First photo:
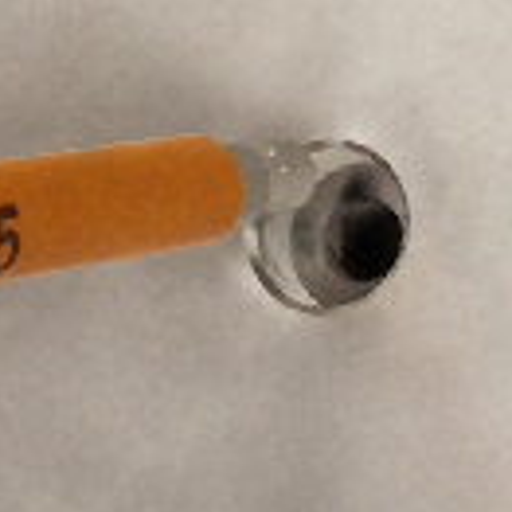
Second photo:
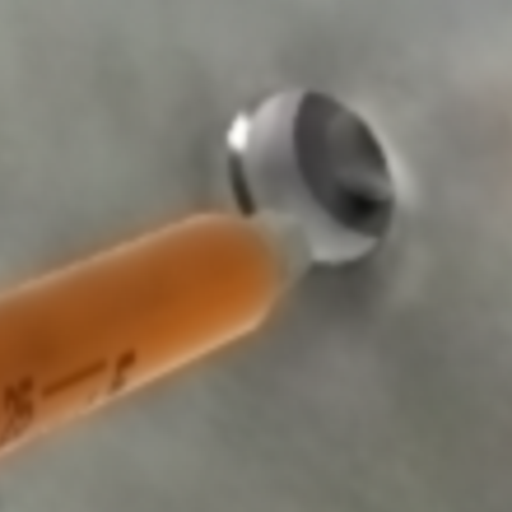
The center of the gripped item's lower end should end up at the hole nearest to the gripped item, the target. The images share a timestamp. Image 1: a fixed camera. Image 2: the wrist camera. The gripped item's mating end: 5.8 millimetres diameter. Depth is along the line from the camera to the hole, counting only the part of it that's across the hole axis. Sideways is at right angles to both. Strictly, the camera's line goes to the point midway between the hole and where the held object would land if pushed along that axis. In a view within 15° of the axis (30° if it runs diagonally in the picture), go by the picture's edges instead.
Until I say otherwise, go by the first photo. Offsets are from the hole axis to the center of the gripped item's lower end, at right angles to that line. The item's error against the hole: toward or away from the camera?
Away
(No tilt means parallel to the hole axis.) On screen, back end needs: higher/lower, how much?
Higher, 17°
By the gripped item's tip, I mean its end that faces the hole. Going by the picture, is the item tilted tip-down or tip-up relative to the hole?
tip-up
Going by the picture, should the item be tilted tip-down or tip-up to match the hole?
tip-down
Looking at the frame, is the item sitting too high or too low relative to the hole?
Too high
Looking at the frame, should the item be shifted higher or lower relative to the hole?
Lower
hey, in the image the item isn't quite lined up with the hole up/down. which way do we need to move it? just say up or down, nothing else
down
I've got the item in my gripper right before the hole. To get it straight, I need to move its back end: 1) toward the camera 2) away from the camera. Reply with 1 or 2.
1
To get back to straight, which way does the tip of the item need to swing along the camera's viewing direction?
Away from the camera
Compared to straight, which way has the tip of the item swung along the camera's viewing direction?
Toward the camera
